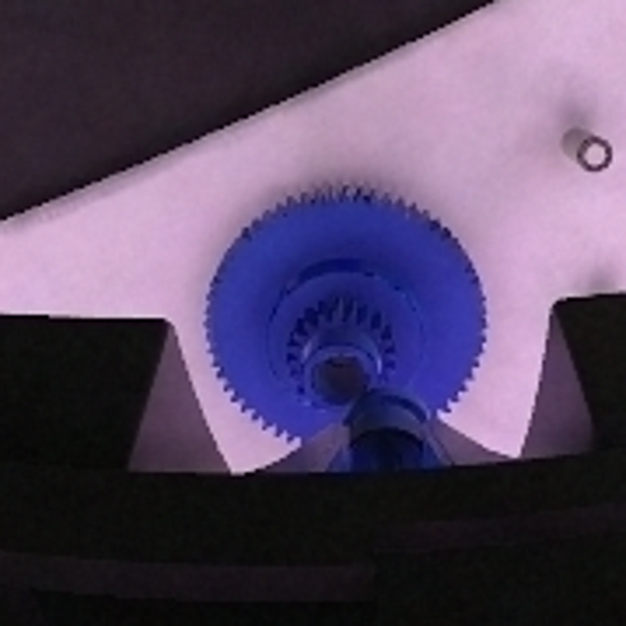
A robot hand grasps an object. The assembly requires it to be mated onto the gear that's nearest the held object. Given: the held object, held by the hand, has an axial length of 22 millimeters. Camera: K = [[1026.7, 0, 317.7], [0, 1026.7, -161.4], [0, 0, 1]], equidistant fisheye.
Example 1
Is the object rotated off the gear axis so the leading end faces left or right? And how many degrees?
Right, 0.9°

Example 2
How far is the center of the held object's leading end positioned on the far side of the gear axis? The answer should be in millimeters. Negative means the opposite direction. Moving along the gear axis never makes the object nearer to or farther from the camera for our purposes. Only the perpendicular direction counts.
-1.8

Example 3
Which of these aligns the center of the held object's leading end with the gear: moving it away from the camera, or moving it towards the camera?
Away

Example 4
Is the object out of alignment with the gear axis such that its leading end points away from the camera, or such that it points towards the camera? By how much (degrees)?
Towards, 3.2°
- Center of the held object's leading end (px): (386, 423)
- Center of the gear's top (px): (339, 379)
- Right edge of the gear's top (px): (380, 379)
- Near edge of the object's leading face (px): (386, 385)
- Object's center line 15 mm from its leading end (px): (386, 465)
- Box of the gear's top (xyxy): [299, 342, 380, 415]
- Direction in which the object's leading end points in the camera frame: [0.06, 0.10, 0.99]
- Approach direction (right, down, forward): [0.04, 0.16, 0.99]
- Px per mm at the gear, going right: 5.3
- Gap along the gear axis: 26.0 mm
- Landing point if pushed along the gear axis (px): (383, 370)
